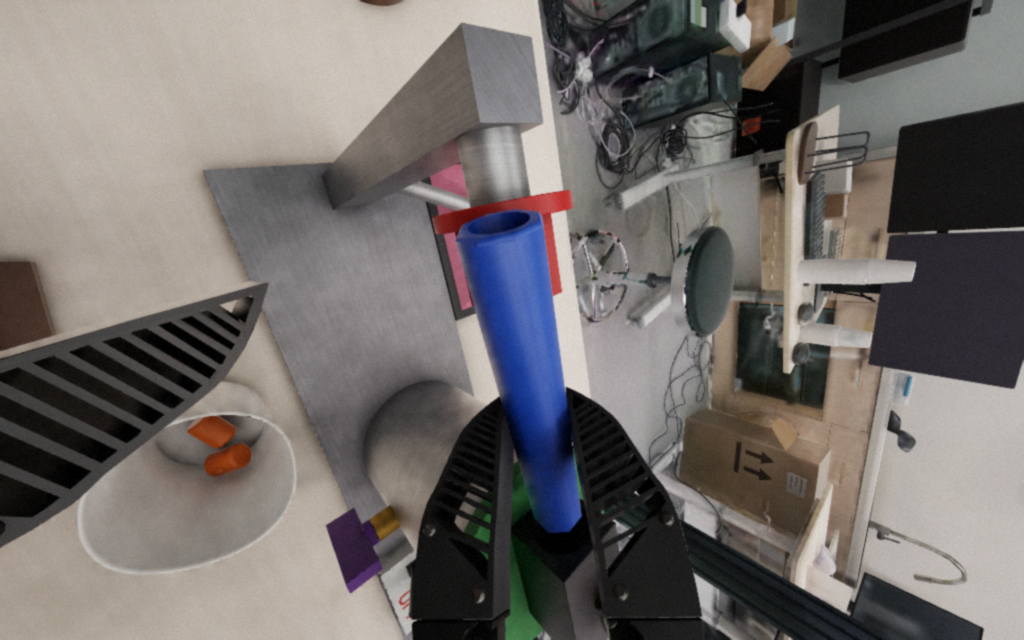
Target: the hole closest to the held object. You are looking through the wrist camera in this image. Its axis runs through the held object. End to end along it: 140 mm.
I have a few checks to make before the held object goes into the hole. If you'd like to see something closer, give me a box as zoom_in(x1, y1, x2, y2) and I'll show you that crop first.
zoom_in(400, 300, 740, 640)
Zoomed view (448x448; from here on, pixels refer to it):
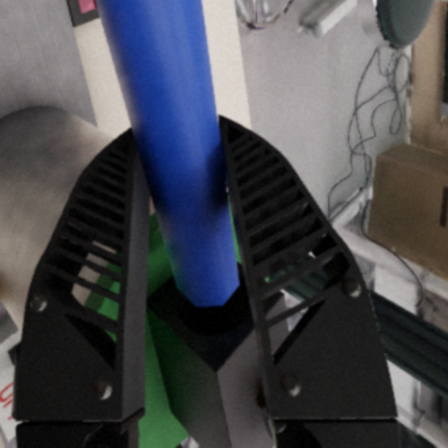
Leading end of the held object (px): (207, 275)
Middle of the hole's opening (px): (212, 297)
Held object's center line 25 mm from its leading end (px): (199, 236)
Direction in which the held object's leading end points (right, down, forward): [0.18, 0.82, 0.54]
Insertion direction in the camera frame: [0.18, 0.93, 0.31]
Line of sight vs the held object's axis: 27°
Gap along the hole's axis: 13.7 mm
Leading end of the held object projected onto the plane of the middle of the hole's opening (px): (212, 303)
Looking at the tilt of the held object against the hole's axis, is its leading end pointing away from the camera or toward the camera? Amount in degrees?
15° away
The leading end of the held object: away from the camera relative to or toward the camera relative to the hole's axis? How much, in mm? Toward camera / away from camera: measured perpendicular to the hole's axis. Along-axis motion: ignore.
2.4 mm toward
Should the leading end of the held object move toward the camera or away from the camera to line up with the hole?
Away
